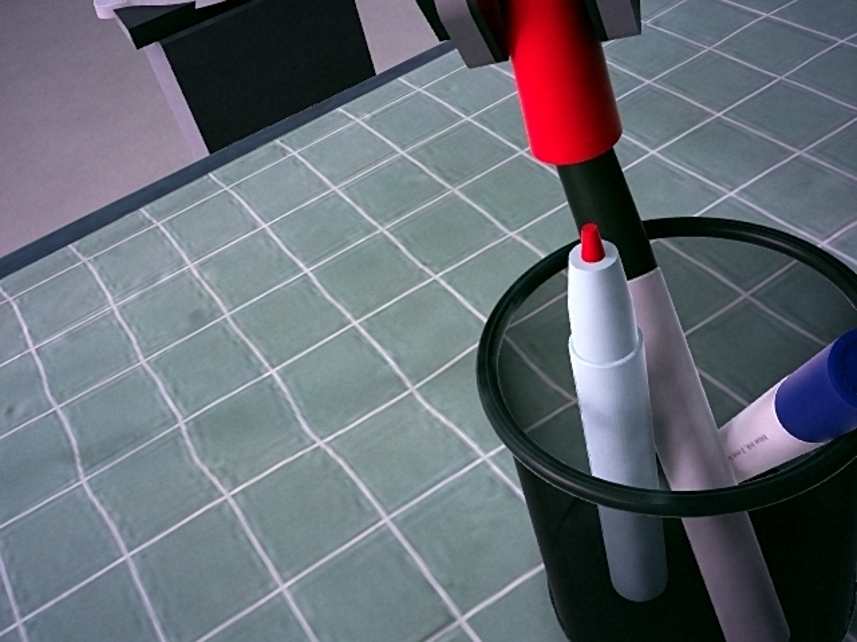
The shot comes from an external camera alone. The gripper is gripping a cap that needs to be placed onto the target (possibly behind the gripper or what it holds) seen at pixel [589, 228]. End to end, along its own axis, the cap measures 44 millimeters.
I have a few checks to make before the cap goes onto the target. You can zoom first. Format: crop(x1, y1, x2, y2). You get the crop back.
crop(420, 0, 740, 320)
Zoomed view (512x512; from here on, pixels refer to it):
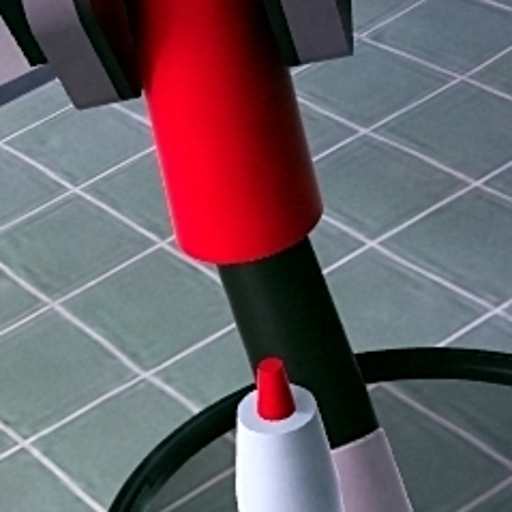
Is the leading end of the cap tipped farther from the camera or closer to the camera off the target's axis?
Closer
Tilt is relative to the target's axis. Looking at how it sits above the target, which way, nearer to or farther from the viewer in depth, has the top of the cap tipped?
Away from the viewer
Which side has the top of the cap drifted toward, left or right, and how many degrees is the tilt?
Left, 4°
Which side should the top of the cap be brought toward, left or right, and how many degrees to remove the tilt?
Right, 4°
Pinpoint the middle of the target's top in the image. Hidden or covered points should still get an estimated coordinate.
(270, 365)
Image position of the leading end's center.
(249, 222)
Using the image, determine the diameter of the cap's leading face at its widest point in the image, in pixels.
151
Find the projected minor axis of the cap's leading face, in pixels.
75
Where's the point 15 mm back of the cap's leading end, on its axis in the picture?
(221, 105)
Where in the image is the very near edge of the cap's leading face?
(254, 261)
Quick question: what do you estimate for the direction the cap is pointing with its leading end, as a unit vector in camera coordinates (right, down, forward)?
[0.29, 0.74, 0.61]
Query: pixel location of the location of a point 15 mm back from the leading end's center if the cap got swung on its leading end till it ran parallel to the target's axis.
(232, 106)
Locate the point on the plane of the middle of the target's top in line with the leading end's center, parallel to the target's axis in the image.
(269, 365)
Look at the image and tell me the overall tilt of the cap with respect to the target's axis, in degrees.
5
